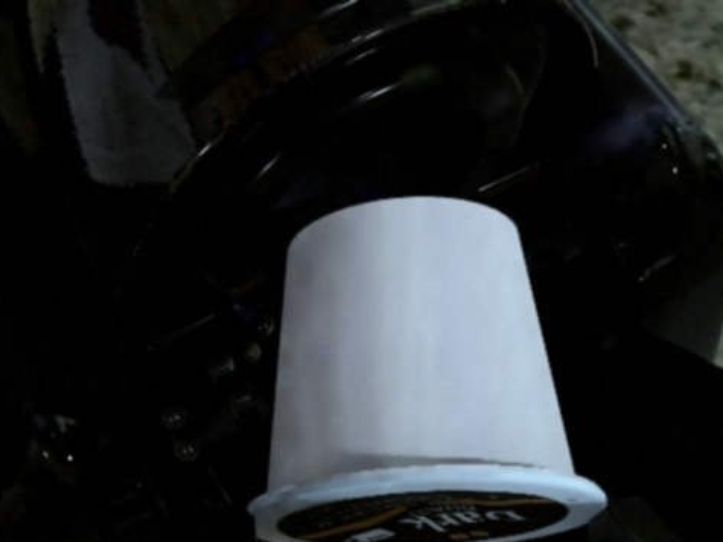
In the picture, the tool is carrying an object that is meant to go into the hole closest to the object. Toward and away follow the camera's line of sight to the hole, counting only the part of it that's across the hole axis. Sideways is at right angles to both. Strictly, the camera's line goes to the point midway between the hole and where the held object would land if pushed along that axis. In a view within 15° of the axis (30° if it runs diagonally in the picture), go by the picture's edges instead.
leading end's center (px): (401, 250)
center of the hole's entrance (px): (370, 202)
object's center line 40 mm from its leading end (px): (420, 500)
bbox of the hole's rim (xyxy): [253, 105, 486, 285]
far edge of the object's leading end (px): (424, 291)
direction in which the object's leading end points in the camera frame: [-0.02, -0.95, 0.32]
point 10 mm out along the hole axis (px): (399, 246)
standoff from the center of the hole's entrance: 0.017 m
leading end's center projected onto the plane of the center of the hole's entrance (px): (347, 167)
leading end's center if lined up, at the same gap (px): (421, 279)
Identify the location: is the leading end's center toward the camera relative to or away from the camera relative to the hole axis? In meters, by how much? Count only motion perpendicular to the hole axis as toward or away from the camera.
toward, 0.016 m
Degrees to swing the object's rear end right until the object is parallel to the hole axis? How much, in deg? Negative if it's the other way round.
+26.1
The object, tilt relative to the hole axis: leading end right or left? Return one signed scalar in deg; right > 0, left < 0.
+26.1
